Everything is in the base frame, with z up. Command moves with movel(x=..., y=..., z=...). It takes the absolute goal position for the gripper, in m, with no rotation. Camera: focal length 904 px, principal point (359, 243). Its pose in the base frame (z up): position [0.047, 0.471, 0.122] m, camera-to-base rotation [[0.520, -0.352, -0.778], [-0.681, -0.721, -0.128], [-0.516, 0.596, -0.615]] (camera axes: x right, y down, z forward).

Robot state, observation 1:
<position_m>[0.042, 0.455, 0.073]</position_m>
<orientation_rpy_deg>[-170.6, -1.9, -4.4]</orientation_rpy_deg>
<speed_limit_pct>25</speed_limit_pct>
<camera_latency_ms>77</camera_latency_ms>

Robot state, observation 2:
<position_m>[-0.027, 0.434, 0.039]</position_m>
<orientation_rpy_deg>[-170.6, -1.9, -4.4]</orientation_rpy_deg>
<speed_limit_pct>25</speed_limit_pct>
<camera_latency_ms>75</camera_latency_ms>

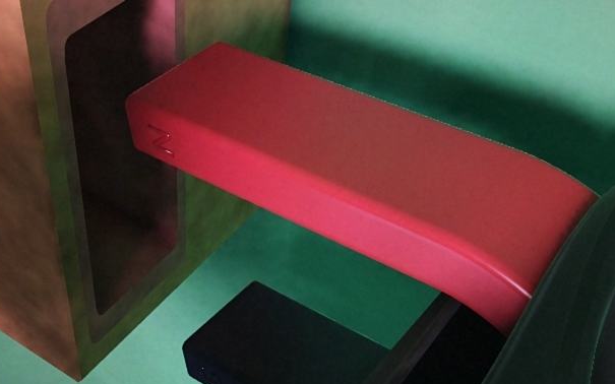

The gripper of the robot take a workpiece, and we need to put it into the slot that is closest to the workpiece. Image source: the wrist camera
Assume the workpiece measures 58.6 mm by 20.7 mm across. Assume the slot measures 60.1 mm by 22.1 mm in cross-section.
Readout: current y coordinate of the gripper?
0.434 m
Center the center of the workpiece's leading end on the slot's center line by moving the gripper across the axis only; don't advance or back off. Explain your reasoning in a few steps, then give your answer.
Now at [-0.027, 0.434, 0.039]
Move by [0.008, 0.004, 0.003]
x: -0.027 + 0.008 = -0.019
y: 0.434 + 0.004 = 0.438
z: 0.039 + 0.003 = 0.042
So: movel(x=-0.019, y=0.438, z=0.042)
